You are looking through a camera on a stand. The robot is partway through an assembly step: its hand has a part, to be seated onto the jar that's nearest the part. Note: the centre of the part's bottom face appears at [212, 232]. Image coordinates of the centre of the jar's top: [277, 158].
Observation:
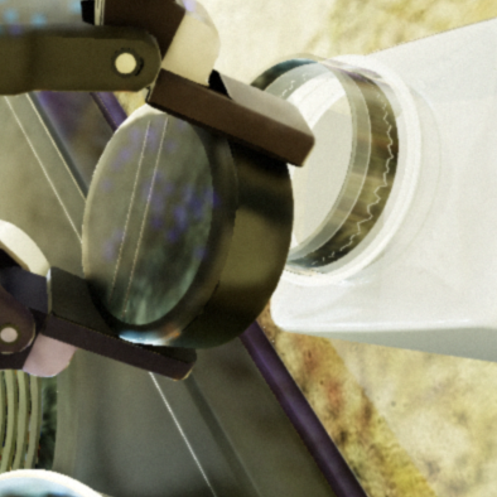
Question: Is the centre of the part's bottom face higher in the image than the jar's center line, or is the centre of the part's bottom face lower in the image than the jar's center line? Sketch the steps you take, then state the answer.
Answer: Leading end at [212, 232], jar at [277, 158]
Gap along the axis ≈ 11.7 mm
Pushed straight on, it lands at [249, 240]
Its miss has a component of 86.2 px down in the image
Scale that way ≈ 4.32 px/mm
Offset = 86.2 / 4.32 = 20.0 mm
Answer: Lower

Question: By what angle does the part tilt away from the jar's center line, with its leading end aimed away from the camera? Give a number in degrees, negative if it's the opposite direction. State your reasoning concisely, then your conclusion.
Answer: If it were straight, the part would be seen about 50° from end-on
It's seen about 51° from end-on
Its tail end leans 51 - 50 = 1° away from the camera, so its leading end points toward the camera
Answer: -1

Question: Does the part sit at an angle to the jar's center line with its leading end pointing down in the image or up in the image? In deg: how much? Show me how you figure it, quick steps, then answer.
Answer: Leading end at [212, 232]
10 mm back along its center line: [178, 226]
If it were straight, that would be at [179, 225]
The difference has a component of 1.0 px down in the image
At about 4.45 px/mm, that's 1.0 / 4.45 = 0.2 mm
Its tail end leans asin(0.2 / 10) = 1° that way, so its leading end points up in the image
Answer: 1 deg up

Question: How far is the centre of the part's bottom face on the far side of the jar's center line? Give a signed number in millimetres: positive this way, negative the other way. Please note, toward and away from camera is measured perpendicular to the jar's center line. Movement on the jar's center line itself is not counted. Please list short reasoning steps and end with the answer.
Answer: Leading end at [212, 232], jar at [277, 158]
Gap along the axis ≈ 11.7 mm
Pushed straight on, it lands at [249, 240]
Its miss has a component of 6.2 px away from the camera
Scale that way ≈ 2.83 px/mm
Offset = 6.2 / 2.83 = 2.2 mm
Answer: 2.2
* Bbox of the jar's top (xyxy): [208, 52, 357, 261]
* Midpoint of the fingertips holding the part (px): [252, 254]
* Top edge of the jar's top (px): [305, 51]
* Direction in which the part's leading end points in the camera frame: [0.82, 0.05, 0.57]
